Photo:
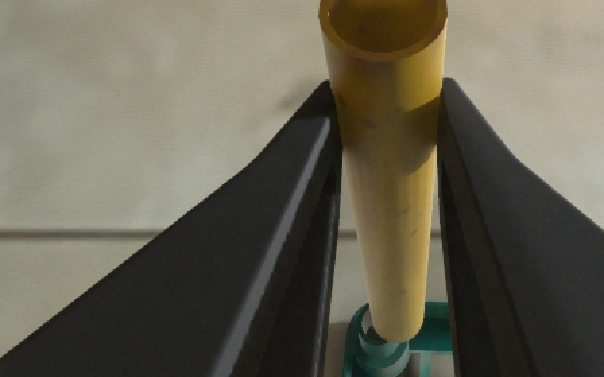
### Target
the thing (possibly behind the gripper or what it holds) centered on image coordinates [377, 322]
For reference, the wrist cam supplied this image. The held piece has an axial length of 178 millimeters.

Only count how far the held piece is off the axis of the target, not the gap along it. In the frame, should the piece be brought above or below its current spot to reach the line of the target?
Below
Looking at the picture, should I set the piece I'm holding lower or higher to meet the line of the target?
lower
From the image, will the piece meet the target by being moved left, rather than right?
Yes
